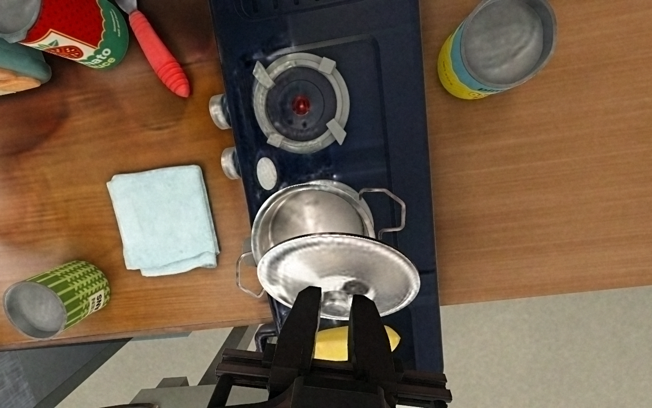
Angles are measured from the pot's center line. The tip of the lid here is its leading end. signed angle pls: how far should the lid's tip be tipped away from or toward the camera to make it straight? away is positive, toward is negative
+33°

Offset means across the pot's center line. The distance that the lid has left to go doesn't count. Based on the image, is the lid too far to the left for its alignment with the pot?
No

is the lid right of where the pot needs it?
yes

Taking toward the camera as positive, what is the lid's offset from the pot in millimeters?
-4.8 mm

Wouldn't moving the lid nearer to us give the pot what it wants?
Yes

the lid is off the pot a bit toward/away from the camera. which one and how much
away, 4.8 mm
